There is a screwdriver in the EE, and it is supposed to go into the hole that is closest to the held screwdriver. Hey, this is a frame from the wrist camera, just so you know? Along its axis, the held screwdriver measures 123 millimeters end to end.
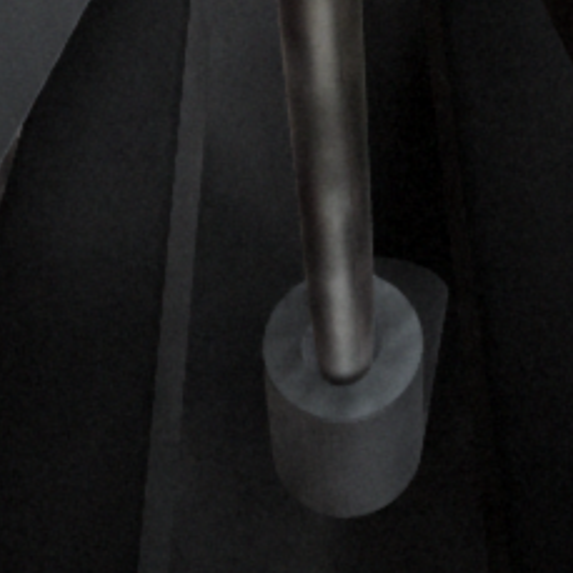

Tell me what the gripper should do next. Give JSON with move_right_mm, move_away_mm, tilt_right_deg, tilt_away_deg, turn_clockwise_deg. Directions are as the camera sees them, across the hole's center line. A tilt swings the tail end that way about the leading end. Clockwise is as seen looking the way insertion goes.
{"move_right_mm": -0.2, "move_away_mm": 3.0, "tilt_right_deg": 1, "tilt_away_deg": 3, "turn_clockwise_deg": 0}
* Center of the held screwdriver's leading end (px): (346, 364)
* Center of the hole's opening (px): (342, 342)
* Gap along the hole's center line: 1.3 mm
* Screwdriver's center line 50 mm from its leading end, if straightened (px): (331, 18)
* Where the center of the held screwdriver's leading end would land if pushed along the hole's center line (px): (346, 372)
